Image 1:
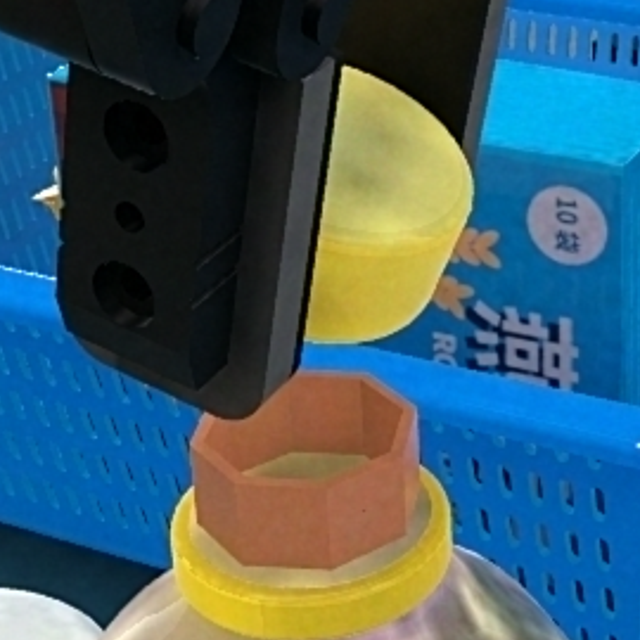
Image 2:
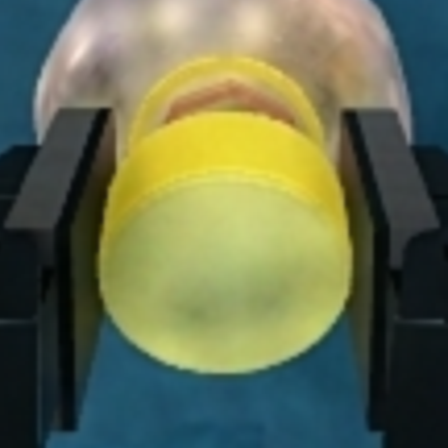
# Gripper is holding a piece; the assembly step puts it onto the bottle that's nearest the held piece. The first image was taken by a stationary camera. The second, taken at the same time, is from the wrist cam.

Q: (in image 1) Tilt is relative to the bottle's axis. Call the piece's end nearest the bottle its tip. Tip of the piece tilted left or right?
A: Left
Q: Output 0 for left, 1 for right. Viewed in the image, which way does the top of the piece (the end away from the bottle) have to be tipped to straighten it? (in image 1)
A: 0
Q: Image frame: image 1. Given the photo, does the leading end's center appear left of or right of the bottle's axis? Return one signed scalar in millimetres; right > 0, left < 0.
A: 0.0
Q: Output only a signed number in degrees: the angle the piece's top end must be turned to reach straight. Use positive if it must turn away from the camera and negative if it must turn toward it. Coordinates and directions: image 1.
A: 14
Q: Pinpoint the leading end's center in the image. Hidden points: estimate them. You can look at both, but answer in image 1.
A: (292, 246)
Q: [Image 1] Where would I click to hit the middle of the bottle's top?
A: (304, 425)
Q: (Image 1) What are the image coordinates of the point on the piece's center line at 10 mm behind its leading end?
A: (323, 170)
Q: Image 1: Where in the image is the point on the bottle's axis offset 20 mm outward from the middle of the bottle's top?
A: (292, 255)
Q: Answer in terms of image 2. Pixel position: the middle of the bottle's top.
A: (227, 172)
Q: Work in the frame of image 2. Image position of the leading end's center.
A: (225, 207)
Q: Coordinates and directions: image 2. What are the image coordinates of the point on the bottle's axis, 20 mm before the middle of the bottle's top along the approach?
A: (228, 202)
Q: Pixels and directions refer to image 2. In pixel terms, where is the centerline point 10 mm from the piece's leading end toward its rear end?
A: (225, 259)
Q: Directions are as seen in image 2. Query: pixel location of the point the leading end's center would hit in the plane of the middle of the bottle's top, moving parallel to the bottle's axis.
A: (224, 174)
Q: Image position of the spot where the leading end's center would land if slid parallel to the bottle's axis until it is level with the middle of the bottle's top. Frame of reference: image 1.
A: (305, 428)
